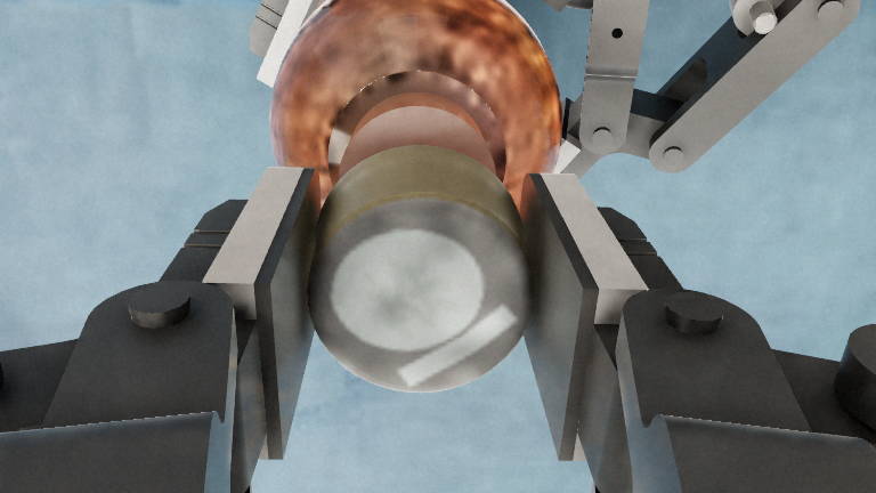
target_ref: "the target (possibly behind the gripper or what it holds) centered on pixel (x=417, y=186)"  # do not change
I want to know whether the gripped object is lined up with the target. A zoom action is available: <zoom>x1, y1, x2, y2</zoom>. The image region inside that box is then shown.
<zoom>180, 0, 630, 450</zoom>
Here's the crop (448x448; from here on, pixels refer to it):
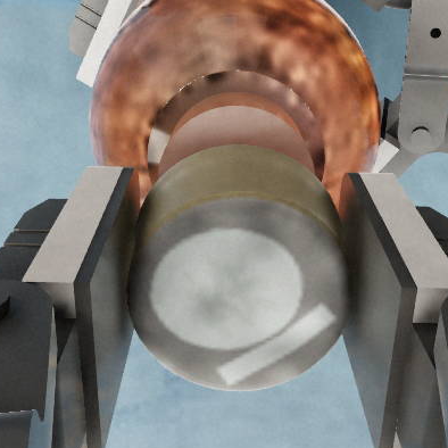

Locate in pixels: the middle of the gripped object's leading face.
x=238, y=242

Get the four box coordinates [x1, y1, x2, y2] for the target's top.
[156, 104, 316, 260]

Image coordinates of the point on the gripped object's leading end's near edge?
x=236, y=143

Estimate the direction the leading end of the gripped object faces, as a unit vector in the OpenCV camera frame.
[-0.04, -0.43, 0.90]

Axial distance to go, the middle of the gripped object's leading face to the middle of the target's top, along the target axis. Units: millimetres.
Unclear when looking along the axis: roughly 4 to 16 mm. A side view would help.

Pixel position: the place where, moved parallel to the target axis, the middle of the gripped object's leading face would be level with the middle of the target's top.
x=238, y=226

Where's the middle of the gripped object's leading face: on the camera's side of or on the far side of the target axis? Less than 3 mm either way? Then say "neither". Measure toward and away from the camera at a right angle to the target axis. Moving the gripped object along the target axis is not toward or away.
far side

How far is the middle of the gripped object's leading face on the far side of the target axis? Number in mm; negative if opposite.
7

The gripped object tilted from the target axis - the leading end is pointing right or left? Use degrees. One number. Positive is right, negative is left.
-0.4

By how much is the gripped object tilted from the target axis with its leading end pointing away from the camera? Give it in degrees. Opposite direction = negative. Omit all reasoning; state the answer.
-6.3

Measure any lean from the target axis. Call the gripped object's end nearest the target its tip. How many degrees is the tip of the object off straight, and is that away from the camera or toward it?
6.3°, toward the camera
